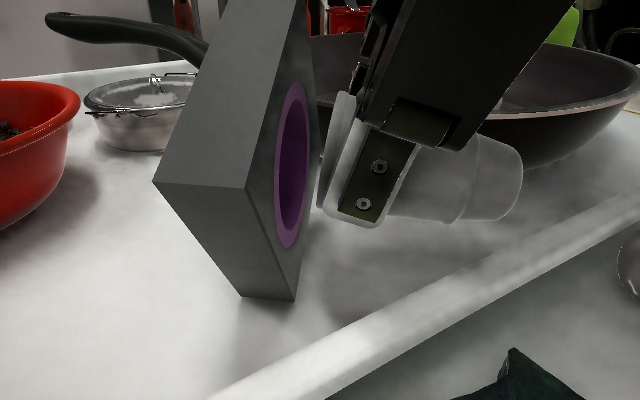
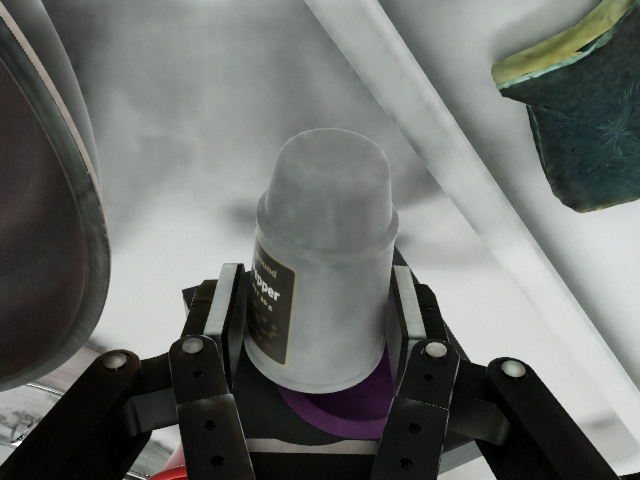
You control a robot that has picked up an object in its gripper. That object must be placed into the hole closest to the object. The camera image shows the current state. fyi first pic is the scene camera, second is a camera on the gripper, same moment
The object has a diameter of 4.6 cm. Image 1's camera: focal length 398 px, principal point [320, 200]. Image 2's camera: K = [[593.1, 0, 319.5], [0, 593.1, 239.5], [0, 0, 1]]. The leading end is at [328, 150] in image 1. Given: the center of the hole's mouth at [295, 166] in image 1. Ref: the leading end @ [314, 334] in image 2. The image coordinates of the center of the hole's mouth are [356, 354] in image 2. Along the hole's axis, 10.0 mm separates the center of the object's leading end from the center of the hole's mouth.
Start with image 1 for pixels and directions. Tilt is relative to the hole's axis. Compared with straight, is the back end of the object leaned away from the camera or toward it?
Away from the camera

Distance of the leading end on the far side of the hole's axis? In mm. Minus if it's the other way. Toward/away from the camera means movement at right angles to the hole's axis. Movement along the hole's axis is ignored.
13.6

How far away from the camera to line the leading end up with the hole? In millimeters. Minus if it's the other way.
-13.6

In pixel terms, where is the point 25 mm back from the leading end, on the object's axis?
[391, 162]

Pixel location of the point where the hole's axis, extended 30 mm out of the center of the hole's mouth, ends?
[378, 171]

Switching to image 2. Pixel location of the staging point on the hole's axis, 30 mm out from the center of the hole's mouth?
[368, 303]

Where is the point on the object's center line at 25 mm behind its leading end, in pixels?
[320, 280]

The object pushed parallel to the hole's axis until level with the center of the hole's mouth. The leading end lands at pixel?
[312, 350]

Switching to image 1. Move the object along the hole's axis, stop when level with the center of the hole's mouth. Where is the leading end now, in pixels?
[303, 148]
